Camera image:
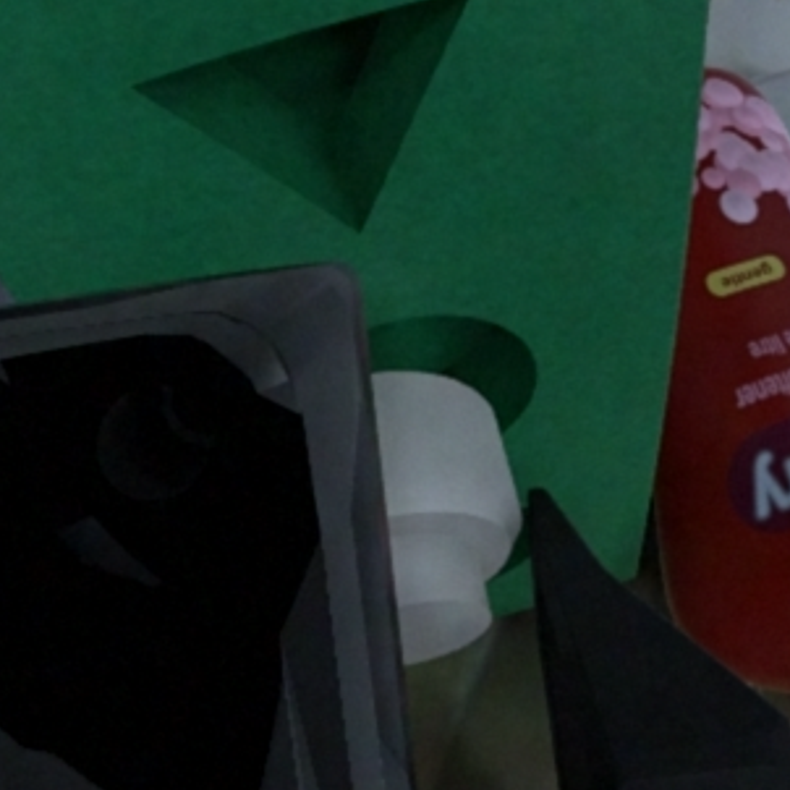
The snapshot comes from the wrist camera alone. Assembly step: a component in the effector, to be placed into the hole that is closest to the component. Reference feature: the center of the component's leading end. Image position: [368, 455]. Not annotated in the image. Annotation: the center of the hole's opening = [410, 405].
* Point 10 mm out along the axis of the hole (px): [423, 454]
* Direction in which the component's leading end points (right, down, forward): [-0.18, -0.83, 0.53]
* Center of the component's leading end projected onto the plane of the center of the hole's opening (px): [360, 422]
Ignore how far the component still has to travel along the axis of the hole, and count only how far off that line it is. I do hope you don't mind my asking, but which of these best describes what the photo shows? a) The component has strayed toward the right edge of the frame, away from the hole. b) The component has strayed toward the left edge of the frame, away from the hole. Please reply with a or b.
b
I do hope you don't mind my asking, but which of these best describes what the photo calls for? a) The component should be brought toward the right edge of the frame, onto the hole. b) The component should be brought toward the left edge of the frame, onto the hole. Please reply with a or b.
a
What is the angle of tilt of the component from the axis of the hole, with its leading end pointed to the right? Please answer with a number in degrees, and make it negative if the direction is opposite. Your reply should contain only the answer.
1
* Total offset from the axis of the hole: 9.1 mm
